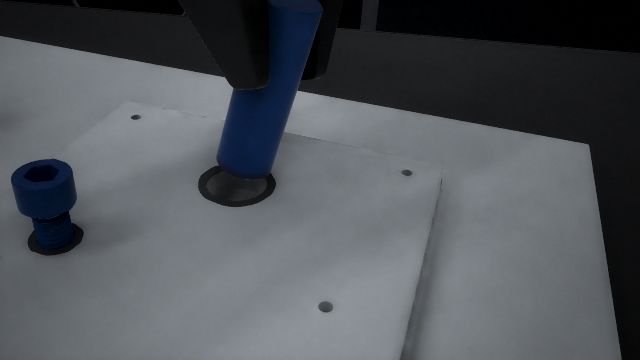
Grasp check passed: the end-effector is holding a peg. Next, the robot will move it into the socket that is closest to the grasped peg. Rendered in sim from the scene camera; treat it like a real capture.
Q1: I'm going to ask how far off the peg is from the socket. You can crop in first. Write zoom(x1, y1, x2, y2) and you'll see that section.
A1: zoom(90, 0, 400, 310)
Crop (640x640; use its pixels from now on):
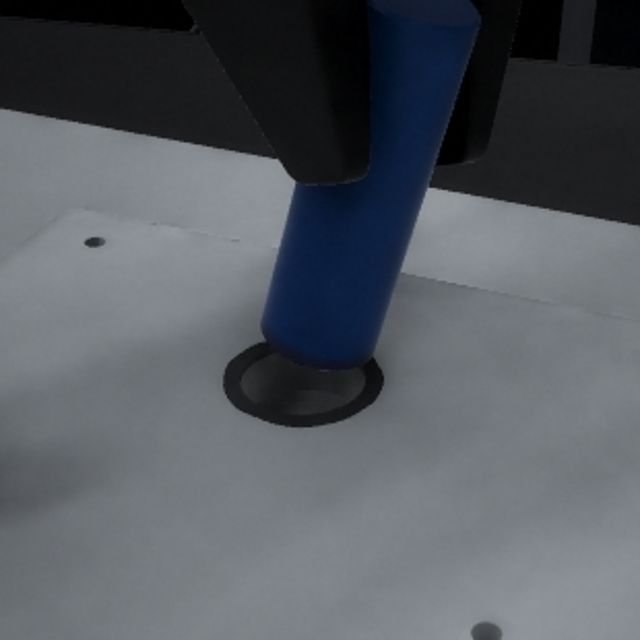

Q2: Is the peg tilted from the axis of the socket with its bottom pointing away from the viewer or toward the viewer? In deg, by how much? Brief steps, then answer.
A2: If it were straight, the peg would be seen about 57° from end-on
It's seen about 55° from end-on
Its rear end leans 57 - 55 = 2° toward the viewer, so its bottom points away from the viewer
So: 2° away

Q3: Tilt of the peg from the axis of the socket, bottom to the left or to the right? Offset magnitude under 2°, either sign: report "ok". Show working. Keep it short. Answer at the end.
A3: Bottom at (317, 336)
30 mm back along its center line: (373, 146)
If it were straight, that would be at (315, 134)
The difference has a component of 57.8 px to the right
At about 8.06 px/mm, that's 57.8 / 8.06 = 7.2 mm
Its rear end leans asin(7.2 / 30) = 14° that way, so its bottom points to the left
So: Left

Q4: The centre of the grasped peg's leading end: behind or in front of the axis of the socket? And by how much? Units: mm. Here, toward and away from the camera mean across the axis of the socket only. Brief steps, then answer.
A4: Bottom at (317, 336), socket at (303, 377)
Gap along the axis ≈ 4.2 mm
Pushed straight in, it lands at (317, 362)
Its miss has a component of 15.2 px away from the viewer
Scale that way ≈ 4.05 px/mm
Offset = 15.2 / 4.05 = 3.8 mm
So: 3.8 mm behind

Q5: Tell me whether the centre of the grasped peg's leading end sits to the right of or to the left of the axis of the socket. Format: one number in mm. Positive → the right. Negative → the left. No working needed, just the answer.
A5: +2.0

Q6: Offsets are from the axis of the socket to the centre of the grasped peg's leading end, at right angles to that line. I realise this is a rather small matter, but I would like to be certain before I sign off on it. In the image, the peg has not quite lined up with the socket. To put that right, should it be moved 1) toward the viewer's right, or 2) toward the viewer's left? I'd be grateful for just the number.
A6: 2
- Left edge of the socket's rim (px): (239, 378)
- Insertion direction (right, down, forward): [-0.06, 0.83, 0.56]
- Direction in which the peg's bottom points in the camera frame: [-0.30, 0.77, 0.56]
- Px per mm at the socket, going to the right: 7.4
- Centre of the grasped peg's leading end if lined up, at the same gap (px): (302, 352)
